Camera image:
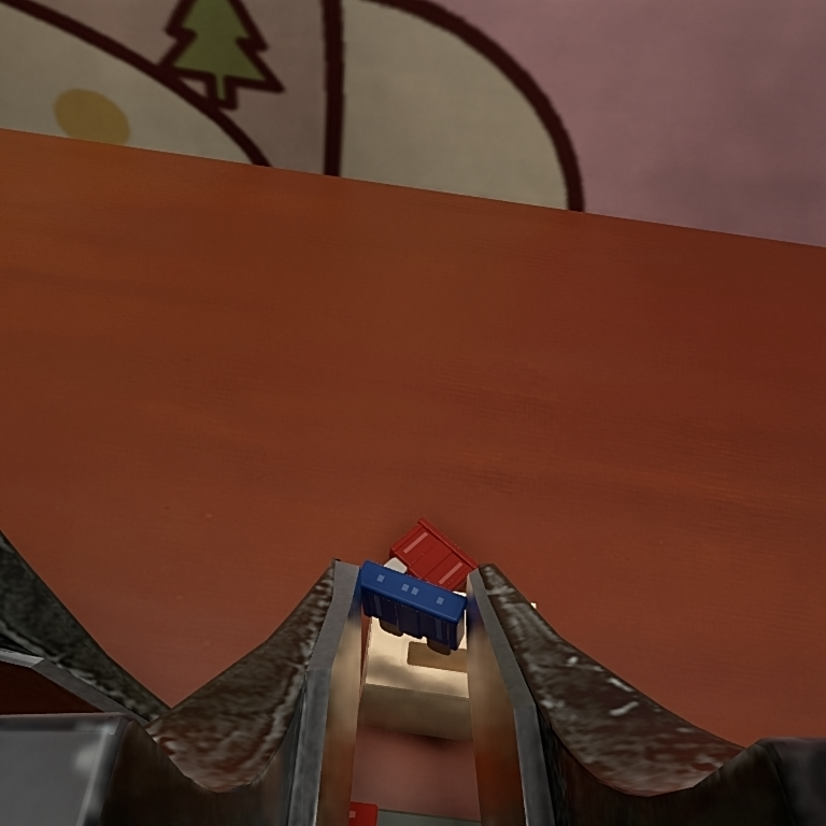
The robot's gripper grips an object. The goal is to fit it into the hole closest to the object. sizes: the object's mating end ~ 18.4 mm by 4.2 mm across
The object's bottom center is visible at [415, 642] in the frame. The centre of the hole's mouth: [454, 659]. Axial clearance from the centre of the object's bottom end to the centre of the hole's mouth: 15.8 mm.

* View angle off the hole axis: 26.7 deg

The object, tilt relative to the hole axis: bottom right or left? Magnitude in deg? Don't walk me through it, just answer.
Right, 9.6 deg
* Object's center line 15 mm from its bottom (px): [411, 602]
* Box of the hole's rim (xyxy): [406, 640, 502, 678]
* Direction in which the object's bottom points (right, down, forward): [0.05, 0.65, 0.76]

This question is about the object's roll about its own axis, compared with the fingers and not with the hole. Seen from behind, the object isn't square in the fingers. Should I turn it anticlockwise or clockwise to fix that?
anticlockwise
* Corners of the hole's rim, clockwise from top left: [408, 640], [502, 654], [501, 678], [406, 664]

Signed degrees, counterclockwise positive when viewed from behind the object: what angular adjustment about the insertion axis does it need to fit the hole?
+18.9

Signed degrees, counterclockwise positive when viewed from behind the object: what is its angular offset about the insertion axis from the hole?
-18.9

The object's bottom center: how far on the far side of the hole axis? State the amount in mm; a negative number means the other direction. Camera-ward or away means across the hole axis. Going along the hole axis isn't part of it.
-7.3
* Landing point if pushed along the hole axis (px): [405, 677]
